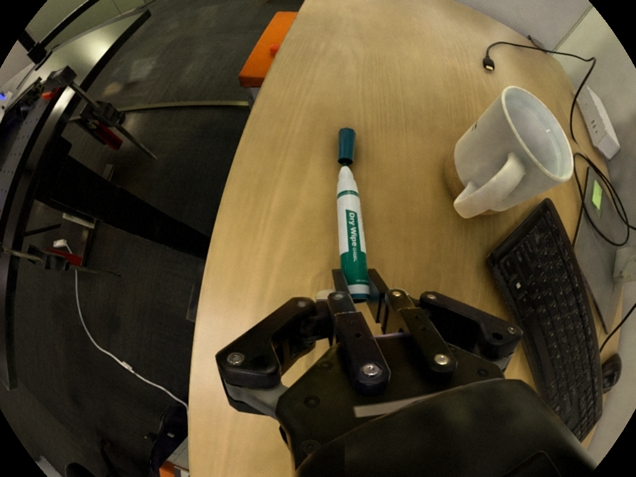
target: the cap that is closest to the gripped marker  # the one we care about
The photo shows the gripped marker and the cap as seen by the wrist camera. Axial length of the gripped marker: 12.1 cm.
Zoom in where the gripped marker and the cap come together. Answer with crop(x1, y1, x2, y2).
crop(310, 100, 410, 200)
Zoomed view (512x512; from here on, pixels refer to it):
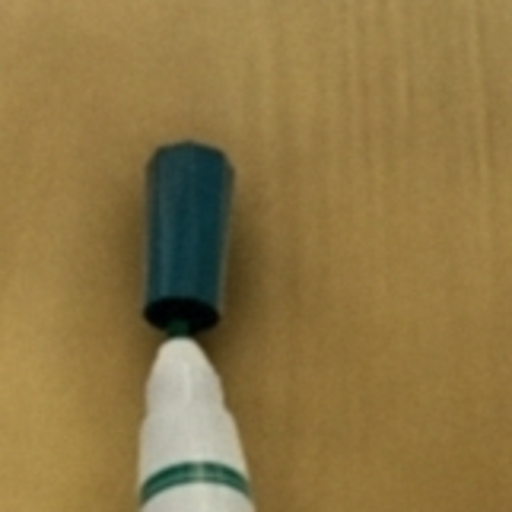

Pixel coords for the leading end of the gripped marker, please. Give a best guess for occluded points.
(175, 323)

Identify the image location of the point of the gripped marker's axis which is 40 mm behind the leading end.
(194, 510)

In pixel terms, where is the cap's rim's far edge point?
(180, 333)

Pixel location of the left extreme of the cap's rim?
(145, 313)

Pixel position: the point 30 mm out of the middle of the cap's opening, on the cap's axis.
(171, 464)

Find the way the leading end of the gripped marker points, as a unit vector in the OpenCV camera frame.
[-0.01, -0.90, 0.45]

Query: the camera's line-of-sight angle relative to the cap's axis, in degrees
59°

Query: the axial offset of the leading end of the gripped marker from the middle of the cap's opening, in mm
7.4 mm

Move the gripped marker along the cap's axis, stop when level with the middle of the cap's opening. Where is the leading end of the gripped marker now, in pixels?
(177, 287)

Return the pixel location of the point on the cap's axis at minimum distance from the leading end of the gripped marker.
(178, 350)

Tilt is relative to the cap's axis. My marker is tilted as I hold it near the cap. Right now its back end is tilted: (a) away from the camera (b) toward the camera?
b

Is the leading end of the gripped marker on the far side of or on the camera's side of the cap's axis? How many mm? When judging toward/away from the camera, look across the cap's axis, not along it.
camera's side, 9.8 mm

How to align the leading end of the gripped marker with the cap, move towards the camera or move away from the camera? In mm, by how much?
away, 9.8 mm

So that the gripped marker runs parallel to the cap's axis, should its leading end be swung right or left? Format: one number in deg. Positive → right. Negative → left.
7
